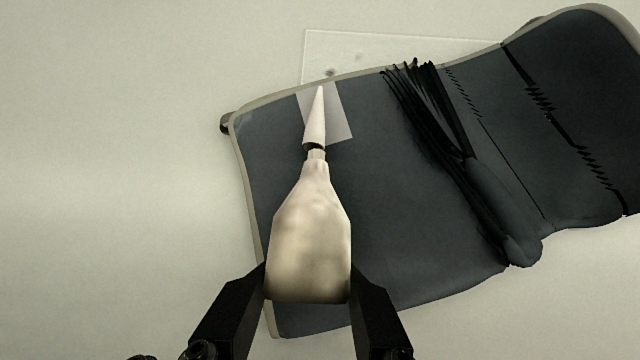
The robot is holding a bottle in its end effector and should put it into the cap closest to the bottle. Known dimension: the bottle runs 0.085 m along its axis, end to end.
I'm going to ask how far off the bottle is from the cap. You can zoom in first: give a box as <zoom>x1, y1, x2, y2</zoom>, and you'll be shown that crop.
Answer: <zoom>270, 130, 370, 230</zoom>
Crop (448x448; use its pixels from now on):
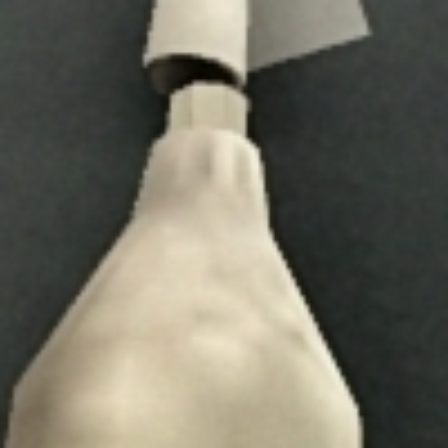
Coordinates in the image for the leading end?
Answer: (209, 105)
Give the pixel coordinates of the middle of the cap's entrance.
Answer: (192, 79)
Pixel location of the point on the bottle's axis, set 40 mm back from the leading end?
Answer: (190, 364)
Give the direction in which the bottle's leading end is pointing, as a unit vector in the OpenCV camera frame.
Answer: [0.05, -0.89, 0.45]
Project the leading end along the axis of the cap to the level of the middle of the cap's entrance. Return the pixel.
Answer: (213, 72)
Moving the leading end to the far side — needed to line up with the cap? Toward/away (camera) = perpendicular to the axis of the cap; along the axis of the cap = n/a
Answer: yes
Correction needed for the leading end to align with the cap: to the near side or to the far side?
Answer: far side
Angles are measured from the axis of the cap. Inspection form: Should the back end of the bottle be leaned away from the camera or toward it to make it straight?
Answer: The back end should be leaned 8.4° away from the camera.
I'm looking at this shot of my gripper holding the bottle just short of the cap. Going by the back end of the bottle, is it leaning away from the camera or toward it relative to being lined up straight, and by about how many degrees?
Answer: Toward the camera, 8.4°
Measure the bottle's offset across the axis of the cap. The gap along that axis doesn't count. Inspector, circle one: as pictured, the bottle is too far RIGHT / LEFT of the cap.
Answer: Right
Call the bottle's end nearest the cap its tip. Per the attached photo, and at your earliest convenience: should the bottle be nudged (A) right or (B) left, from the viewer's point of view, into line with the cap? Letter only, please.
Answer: B
